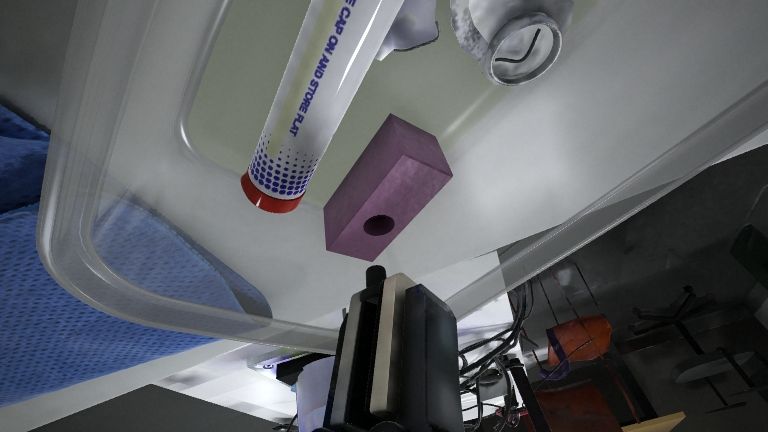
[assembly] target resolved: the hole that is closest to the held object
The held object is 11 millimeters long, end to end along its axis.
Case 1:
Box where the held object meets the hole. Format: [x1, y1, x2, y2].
[290, 160, 440, 310]
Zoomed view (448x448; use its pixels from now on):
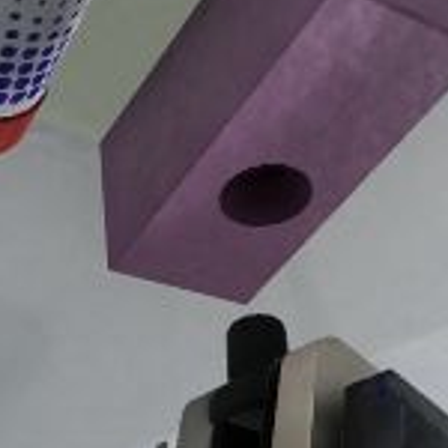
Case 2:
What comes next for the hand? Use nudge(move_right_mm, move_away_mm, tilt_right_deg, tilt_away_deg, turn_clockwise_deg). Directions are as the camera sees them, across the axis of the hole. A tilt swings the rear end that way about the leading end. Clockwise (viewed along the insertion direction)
nudge(3.8, 3.7, 4, -4, 0)
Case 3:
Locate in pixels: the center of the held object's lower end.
(255, 325)
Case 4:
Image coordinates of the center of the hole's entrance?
(265, 196)
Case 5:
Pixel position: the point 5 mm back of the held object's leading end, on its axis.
(259, 369)
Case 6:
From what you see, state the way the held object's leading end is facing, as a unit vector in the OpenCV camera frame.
[-0.10, -0.78, 0.61]
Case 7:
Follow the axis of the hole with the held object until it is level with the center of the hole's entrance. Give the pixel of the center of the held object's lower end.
(229, 182)
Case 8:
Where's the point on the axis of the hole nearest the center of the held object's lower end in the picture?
(294, 338)
